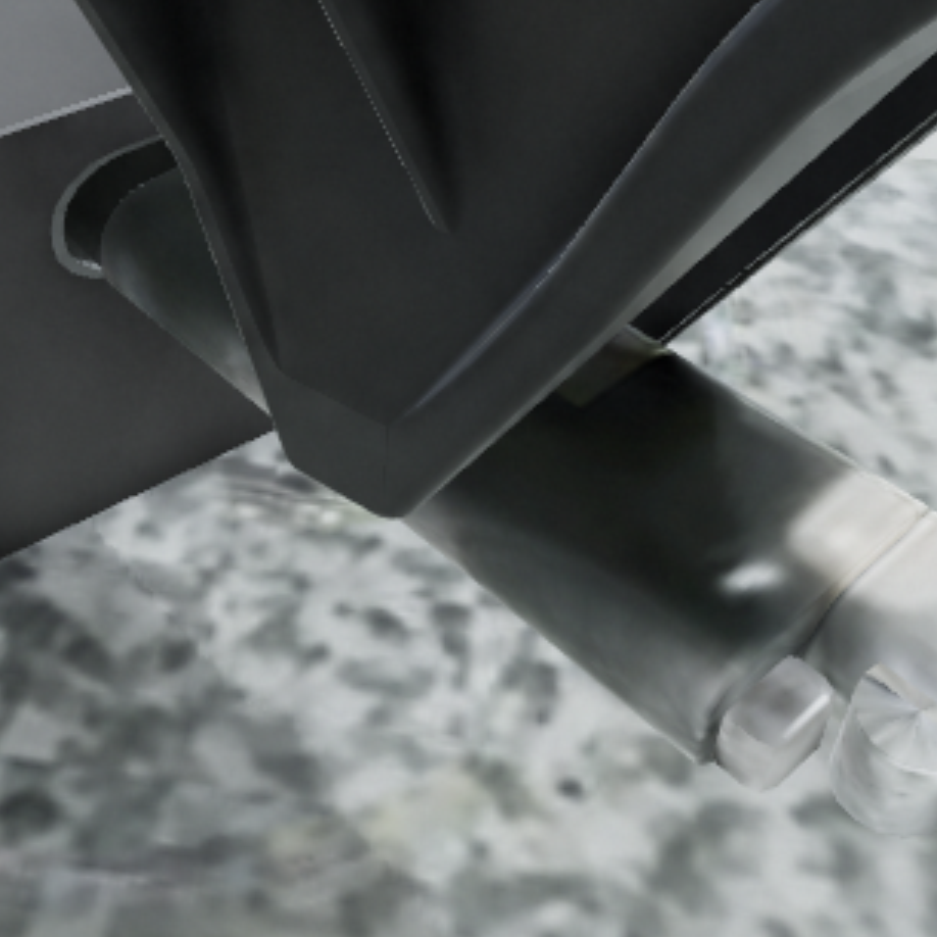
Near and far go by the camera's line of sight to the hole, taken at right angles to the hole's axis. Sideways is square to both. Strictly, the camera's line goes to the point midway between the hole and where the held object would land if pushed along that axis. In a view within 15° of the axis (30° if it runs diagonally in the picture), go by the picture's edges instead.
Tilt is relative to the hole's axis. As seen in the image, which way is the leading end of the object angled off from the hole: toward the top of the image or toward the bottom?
bottom
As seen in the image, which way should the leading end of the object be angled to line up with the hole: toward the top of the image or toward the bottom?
top
